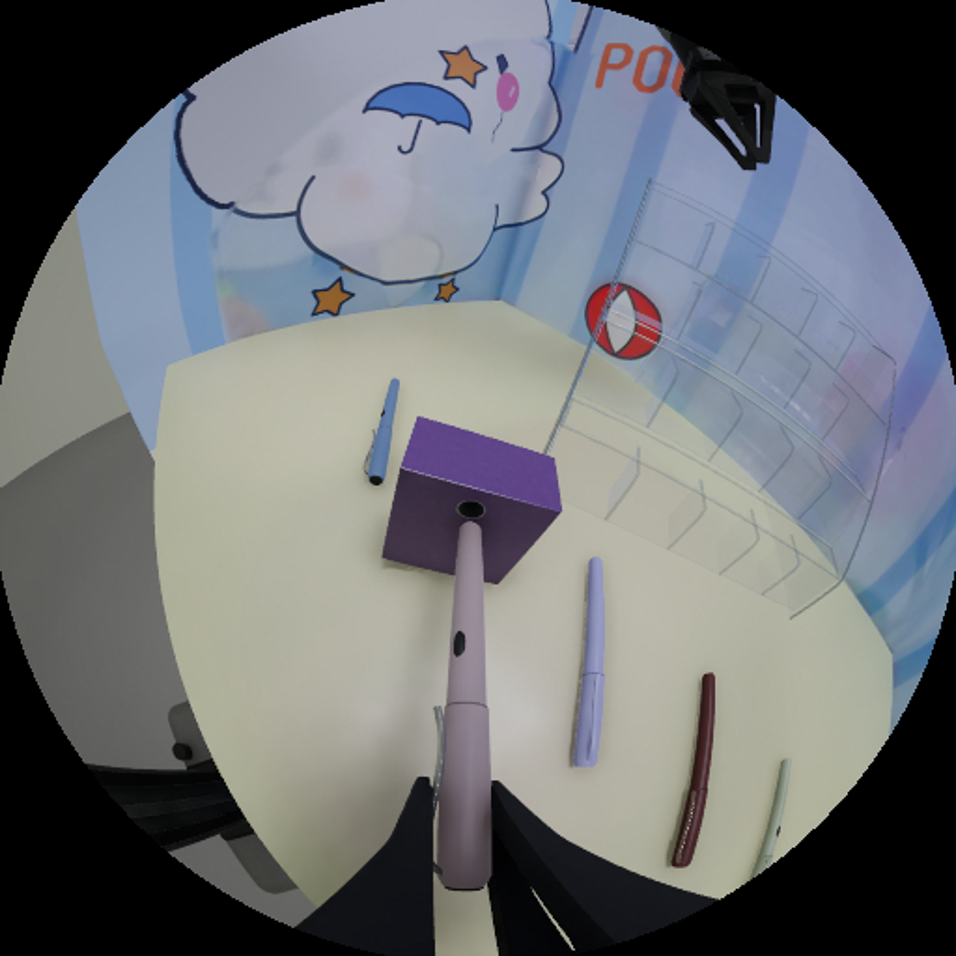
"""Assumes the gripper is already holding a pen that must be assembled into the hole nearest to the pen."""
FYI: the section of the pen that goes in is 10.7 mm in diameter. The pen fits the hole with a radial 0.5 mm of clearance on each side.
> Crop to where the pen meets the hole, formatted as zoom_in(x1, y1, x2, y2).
zoom_in(360, 450, 550, 640)
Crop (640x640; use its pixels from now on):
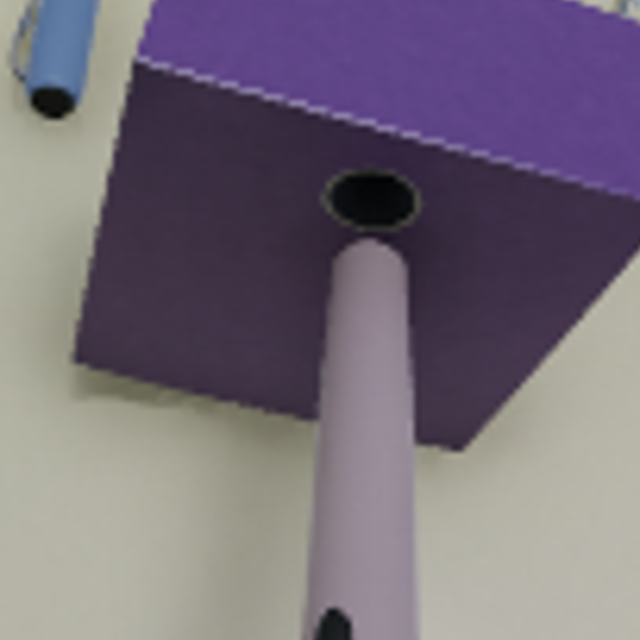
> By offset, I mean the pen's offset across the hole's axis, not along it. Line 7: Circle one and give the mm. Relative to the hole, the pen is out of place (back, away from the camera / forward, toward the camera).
Back, away from the camera, 9.5 mm
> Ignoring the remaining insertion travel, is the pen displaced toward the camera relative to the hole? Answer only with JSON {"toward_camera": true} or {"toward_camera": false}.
{"toward_camera": false}
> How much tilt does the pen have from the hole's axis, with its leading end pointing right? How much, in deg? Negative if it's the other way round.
-2
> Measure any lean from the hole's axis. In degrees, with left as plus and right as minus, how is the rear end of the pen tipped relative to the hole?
-2°
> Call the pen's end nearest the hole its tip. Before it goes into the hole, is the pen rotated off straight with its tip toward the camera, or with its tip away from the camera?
It's rotated with its tip away from the camera.
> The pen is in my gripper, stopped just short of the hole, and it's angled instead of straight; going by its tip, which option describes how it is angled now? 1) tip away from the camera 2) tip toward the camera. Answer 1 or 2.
1
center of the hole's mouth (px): (372, 200)
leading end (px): (369, 261)
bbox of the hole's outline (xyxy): [328, 171, 416, 227]
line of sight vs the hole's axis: 51°
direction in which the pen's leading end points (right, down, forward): [0.00, -0.53, 0.85]
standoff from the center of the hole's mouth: 0.0031 m
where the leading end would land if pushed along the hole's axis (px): (371, 243)
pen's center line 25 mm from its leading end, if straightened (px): (354, 420)
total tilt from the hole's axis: 14°
